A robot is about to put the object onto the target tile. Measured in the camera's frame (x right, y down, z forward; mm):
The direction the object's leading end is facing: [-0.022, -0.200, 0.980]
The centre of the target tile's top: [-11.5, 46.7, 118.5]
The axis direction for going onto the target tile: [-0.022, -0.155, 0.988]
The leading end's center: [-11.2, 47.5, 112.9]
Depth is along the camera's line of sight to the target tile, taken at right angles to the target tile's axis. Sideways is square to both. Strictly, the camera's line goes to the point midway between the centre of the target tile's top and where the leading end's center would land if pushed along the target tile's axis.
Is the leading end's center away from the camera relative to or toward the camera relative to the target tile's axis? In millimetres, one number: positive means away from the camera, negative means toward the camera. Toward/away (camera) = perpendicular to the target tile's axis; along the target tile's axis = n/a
-0.2
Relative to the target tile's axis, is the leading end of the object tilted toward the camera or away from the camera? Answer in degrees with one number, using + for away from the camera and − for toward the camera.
-3
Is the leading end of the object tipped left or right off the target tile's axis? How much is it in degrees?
0°
